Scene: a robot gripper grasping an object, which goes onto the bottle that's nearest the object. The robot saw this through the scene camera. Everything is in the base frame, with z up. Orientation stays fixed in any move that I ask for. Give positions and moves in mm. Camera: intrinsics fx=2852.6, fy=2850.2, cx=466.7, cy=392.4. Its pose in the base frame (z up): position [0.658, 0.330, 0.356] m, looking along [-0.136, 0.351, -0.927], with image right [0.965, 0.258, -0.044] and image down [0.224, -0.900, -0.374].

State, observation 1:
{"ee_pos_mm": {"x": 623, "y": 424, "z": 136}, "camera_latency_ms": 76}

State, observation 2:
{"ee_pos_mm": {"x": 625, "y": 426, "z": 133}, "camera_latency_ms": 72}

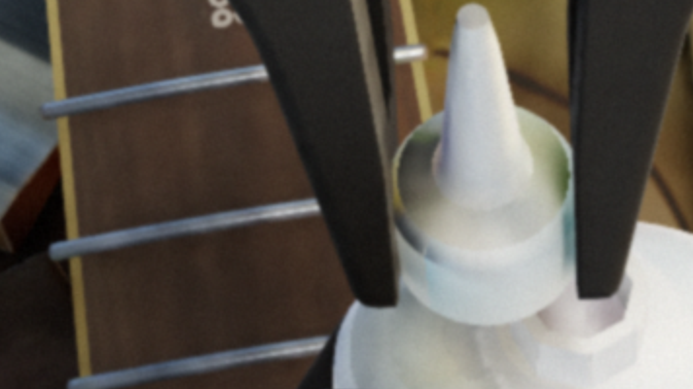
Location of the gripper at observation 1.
{"x": 623, "y": 424, "z": 136}
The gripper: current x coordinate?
625 mm
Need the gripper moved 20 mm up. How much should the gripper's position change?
{"x": 0, "y": 0, "z": 20}
